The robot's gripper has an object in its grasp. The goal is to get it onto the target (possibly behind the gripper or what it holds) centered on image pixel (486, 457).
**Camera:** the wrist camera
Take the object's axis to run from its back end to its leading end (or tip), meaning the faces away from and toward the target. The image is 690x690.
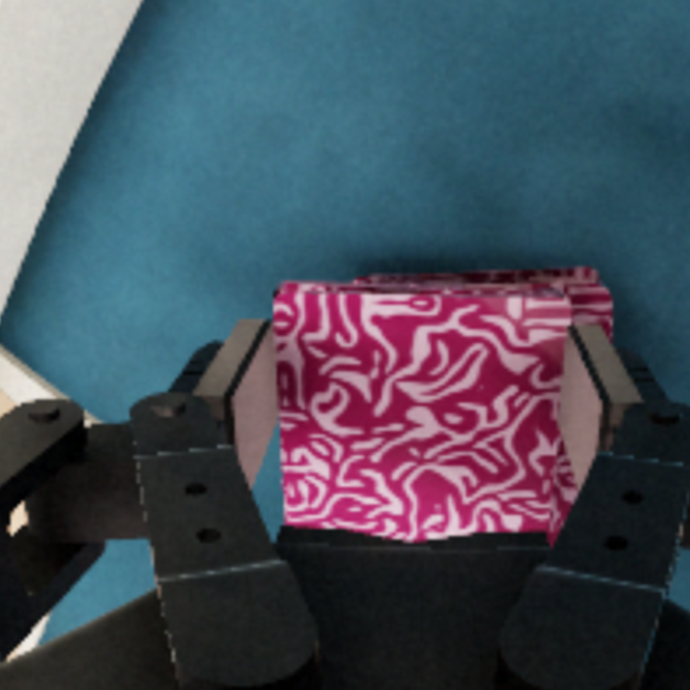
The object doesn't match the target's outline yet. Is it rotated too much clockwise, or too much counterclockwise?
It's rotated too much clockwise.

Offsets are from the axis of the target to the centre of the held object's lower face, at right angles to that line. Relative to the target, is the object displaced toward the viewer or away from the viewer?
Toward the viewer

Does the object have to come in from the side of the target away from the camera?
No

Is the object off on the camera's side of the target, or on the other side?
the camera's side

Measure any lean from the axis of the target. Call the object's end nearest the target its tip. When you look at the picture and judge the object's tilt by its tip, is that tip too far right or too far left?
The tip is too far left.

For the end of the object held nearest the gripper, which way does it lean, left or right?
right

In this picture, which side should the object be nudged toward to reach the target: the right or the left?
It should be nudged toward the right.

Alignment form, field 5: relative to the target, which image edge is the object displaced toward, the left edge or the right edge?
Left edge
